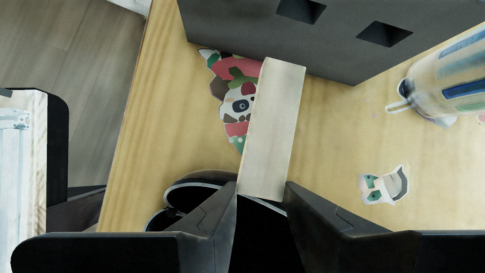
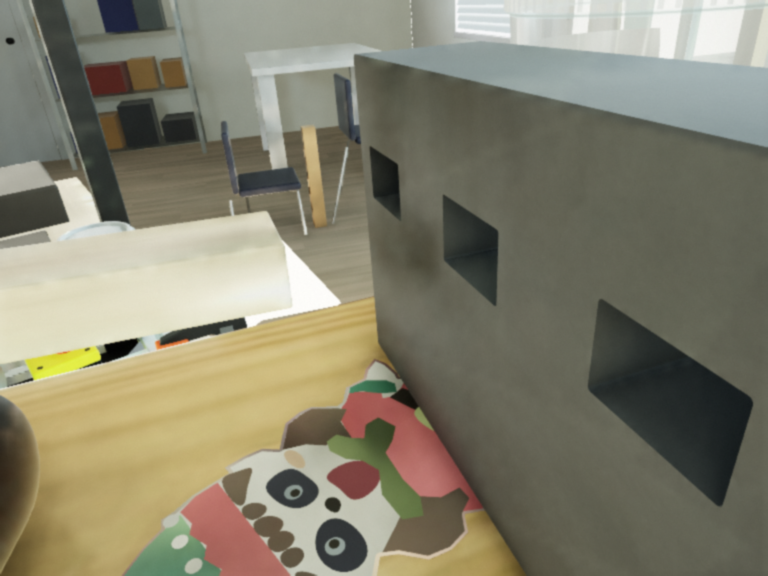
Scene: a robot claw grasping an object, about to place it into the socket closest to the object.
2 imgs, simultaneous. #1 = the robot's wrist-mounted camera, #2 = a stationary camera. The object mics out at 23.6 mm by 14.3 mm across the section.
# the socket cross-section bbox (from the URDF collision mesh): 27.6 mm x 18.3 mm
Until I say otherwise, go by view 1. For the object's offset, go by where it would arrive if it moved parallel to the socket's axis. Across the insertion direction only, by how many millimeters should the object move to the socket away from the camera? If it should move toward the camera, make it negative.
+5.9 mm

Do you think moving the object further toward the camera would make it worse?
Yes

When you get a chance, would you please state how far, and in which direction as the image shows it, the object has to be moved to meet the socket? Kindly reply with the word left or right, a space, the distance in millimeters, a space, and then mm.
right 3.5 mm

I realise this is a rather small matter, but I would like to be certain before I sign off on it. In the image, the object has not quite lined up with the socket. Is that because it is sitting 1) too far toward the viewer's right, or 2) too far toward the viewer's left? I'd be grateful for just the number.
2

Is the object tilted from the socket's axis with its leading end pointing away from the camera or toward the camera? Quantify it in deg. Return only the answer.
away, 2 deg

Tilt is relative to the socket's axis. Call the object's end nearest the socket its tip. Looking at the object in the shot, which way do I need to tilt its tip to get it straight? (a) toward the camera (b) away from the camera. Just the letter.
a

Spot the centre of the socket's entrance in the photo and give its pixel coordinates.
(299, 10)

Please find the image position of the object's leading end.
(282, 67)

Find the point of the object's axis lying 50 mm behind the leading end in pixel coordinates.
(266, 150)

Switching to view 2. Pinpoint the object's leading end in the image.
(279, 256)

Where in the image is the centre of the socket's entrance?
(467, 247)

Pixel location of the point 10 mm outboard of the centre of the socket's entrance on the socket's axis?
(428, 255)

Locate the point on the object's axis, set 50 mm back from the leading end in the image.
(22, 299)

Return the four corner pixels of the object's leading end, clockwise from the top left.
(267, 209), (284, 243), (293, 308), (275, 266)

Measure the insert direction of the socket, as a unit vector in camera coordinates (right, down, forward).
[0.94, -0.21, 0.26]

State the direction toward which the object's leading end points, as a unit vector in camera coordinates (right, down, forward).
[0.94, -0.18, 0.27]

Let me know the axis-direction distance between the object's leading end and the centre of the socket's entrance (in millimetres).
43.0 mm

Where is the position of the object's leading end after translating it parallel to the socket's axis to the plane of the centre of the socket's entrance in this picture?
(458, 221)

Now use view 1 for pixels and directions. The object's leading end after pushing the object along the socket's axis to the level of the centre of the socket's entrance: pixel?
(295, 2)
